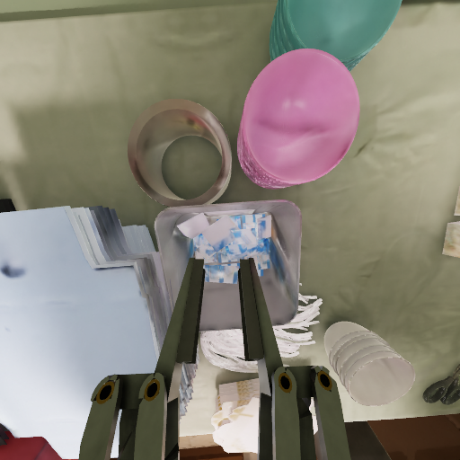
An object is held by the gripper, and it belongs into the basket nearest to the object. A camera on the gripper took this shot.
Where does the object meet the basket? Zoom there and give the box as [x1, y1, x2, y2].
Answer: [70, 130, 350, 410]
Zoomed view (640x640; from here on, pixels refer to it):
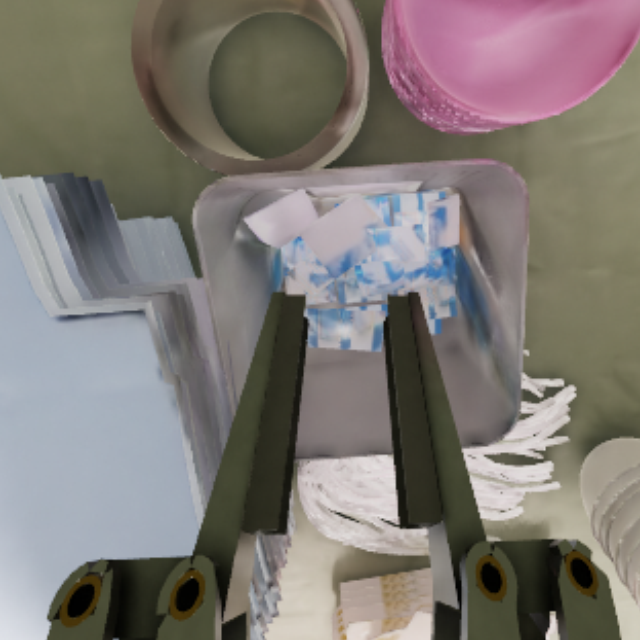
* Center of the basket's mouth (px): [370, 327]
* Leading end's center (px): [346, 326]
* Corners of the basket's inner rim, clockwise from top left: [190, 185], [526, 160], [514, 441], [243, 463]
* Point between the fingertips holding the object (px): [346, 309]
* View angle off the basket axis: 30°
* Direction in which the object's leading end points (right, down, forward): [0.01, -0.47, 0.88]
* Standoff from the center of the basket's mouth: 4 mm
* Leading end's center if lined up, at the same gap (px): [370, 332]
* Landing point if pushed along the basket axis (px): [346, 321]

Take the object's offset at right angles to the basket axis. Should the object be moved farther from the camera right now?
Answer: Yes

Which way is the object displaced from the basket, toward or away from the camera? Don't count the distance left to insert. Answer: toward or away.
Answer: toward

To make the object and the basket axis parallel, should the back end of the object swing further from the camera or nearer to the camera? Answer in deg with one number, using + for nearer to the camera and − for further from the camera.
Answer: 16
